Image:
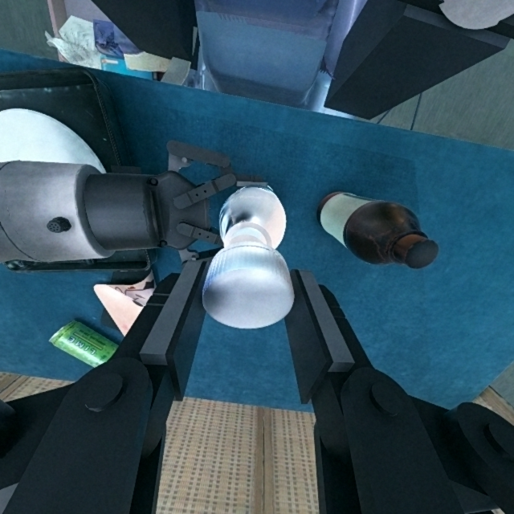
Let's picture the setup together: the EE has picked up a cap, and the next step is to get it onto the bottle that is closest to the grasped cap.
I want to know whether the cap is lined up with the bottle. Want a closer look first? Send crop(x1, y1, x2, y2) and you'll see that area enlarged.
crop(160, 170, 340, 350)
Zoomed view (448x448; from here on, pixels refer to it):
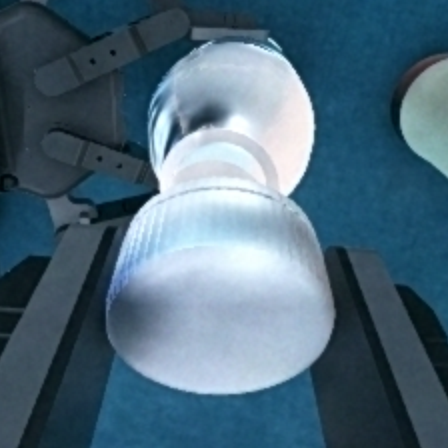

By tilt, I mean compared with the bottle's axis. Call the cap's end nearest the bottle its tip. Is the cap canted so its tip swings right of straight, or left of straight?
Left

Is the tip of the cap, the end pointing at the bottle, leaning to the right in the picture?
No

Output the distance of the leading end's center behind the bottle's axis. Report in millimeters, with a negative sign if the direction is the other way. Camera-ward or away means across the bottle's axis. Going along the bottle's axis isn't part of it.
-5.9

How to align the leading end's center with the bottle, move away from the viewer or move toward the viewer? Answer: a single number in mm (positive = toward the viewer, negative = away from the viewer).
-5.9

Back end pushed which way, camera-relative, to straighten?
Toward the camera.

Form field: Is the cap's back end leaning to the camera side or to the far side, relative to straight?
The back end leans 15° to the far side.

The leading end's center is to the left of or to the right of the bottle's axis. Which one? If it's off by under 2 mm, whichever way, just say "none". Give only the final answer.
Right

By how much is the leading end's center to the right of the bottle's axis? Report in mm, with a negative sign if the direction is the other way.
3.0

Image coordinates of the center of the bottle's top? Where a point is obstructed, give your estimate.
(214, 211)

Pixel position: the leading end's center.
(221, 254)

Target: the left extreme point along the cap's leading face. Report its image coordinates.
(125, 243)

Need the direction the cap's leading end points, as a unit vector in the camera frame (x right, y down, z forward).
[-0.02, -0.63, 0.78]

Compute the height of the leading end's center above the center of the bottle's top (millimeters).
31.1

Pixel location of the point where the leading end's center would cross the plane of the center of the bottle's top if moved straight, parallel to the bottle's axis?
(231, 190)
